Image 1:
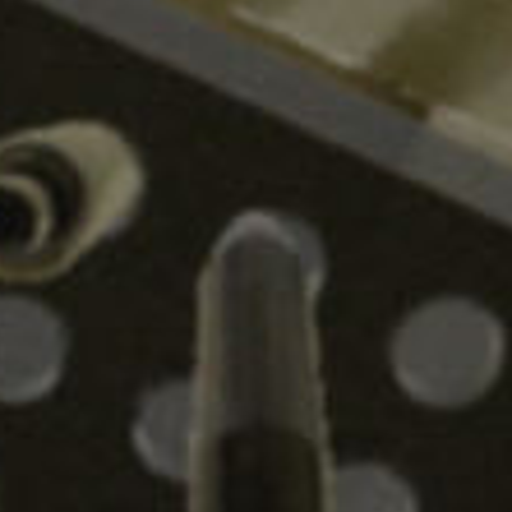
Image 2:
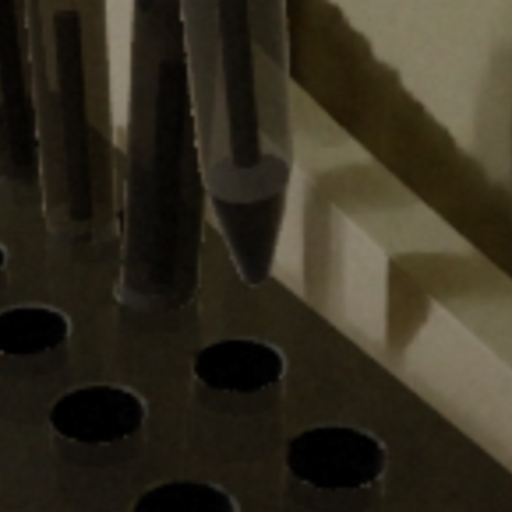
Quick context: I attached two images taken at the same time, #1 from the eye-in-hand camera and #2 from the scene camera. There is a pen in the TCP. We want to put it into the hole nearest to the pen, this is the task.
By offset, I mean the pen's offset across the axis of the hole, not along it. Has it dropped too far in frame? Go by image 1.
No
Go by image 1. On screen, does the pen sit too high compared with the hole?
Yes
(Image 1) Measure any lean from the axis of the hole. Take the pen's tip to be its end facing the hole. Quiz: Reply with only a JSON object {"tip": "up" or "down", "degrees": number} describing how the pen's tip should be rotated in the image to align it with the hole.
{"tip": "down", "degrees": 11}
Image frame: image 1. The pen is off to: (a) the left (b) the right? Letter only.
a
